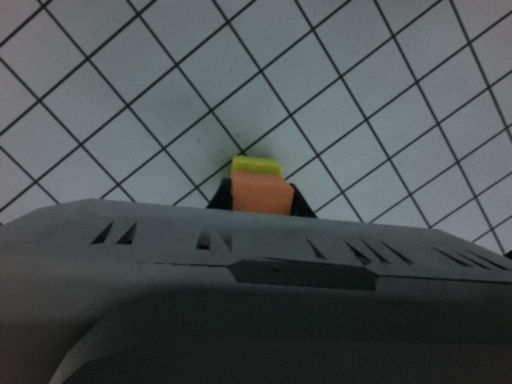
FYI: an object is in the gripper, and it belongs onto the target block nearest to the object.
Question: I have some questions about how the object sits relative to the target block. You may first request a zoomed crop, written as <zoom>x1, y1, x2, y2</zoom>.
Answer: <zoom>200, 150, 310, 260</zoom>
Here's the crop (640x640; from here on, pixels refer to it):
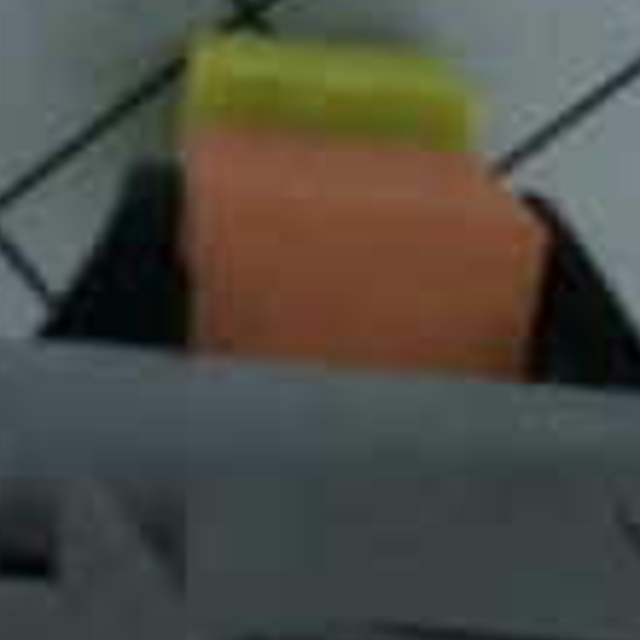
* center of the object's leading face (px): (315, 276)
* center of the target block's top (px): (319, 226)
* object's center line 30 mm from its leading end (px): (345, 363)
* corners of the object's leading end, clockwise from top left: (183, 119), (480, 152), (437, 422), (153, 398)
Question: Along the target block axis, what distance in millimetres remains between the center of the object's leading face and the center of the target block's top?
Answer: Can't tell exactly from this far: about 0 to 20 mm. A closer look would settle it.
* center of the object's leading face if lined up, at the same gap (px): (321, 233)
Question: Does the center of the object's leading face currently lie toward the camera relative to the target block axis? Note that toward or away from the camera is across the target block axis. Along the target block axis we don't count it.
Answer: no
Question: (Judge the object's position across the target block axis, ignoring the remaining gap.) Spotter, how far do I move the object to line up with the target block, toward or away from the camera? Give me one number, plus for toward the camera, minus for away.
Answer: +4.9 mm
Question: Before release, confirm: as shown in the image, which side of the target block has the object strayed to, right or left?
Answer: Left
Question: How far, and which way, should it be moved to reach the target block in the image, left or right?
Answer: 2.0 mm right
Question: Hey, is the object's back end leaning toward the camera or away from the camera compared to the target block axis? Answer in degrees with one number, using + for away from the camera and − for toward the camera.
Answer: 1
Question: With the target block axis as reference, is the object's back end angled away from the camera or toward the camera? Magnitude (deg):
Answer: away, 1°
